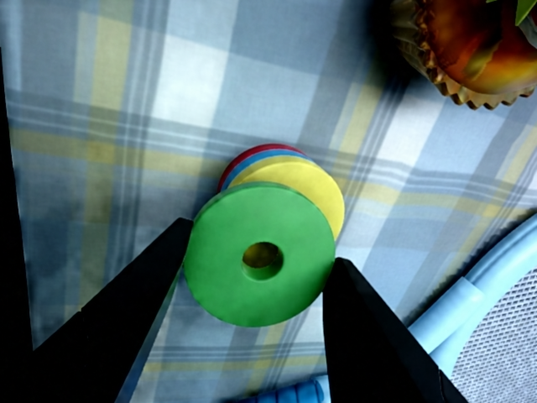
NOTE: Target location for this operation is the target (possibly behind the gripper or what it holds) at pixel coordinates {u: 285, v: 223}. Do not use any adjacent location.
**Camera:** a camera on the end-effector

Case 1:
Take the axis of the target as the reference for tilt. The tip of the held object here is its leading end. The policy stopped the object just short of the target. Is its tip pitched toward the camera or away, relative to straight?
Its tip is pitched away from the camera.
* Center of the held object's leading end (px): [258, 250]
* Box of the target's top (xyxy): [220, 162, 345, 275]
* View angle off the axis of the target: 33°
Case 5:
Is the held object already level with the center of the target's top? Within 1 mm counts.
No
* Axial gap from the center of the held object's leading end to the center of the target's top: 10 mm
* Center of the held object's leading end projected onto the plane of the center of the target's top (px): [253, 233]
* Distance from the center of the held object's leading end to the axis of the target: 11 mm
